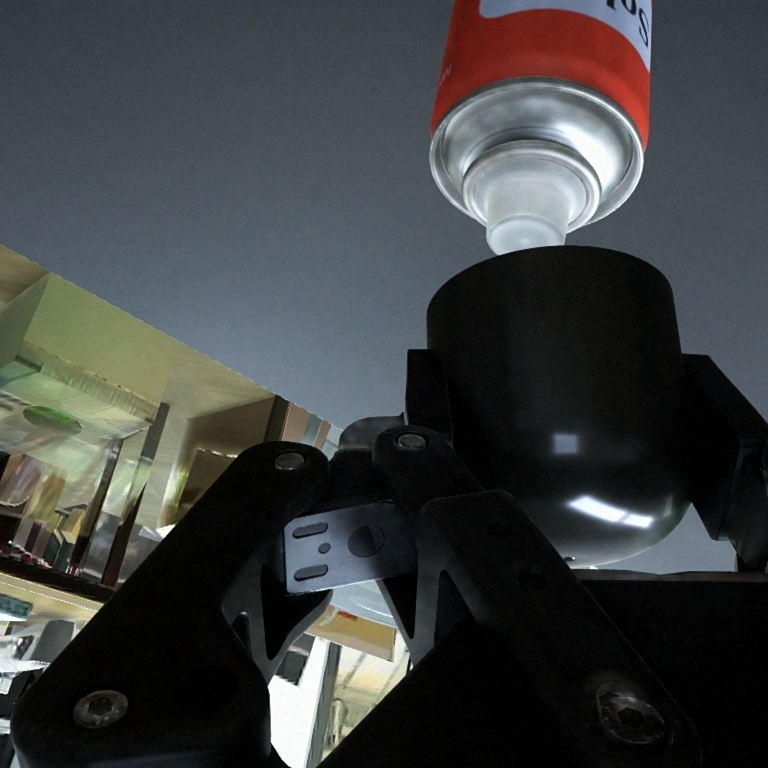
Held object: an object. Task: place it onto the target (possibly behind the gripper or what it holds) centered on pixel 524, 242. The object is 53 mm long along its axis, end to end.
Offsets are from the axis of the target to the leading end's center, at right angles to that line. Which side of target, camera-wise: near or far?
Far.
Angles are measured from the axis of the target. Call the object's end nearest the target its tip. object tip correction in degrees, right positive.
8
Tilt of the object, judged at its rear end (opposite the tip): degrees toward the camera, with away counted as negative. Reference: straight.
-2°
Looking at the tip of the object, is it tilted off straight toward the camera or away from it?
Toward
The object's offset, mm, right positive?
6.4 mm
